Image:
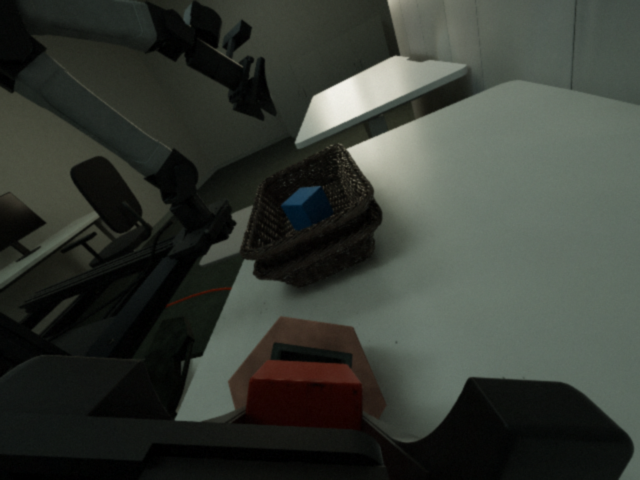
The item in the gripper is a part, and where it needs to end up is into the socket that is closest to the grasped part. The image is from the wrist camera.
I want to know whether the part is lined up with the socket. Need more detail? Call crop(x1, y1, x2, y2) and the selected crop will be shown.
crop(220, 280, 420, 480)
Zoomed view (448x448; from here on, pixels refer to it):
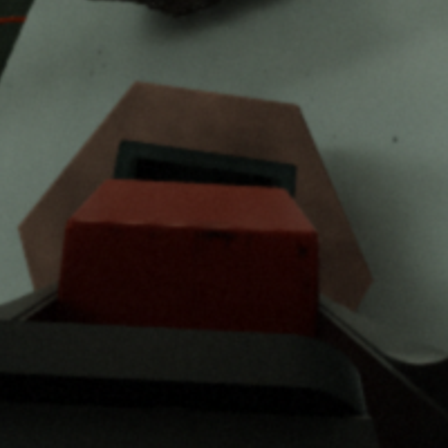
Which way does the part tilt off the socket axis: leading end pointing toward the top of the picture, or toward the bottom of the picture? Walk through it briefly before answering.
Leading end at [189, 286]
20 mm back along its center line: [188, 315]
If it were straight, that would be at [188, 305]
The difference has a component of 10.3 px toward the bottom of the picture
At about 5.06 px/mm, that's 10.3 / 5.06 = 2.0 mm
Its tail end leans asin(2.0 / 20) = 6° that way, so its leading end points toward the top of the picture
So: up
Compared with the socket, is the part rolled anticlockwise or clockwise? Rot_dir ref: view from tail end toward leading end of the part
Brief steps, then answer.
Across its leading end, its midline runs from [94, 281] to [284, 291]
Matched to the socket, that would run from [95, 272] to [283, 300]
So it's rolled about 5° anticlockwise
So: anticlockwise
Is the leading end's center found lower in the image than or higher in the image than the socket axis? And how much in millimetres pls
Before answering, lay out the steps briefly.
Leading end at [189, 286], socket at [194, 253]
Gap along the axis ≈ 35.5 mm
Pushed straight in, it lands at [191, 262]
Its miss has a component of 8.4 px toward the bottom of the picture
Scale that way ≈ 3.58 px/mm
Offset = 8.4 / 3.58 = 2.3 mm
So: 2.3 mm lower
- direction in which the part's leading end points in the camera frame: [-0.03, 0.26, 0.96]
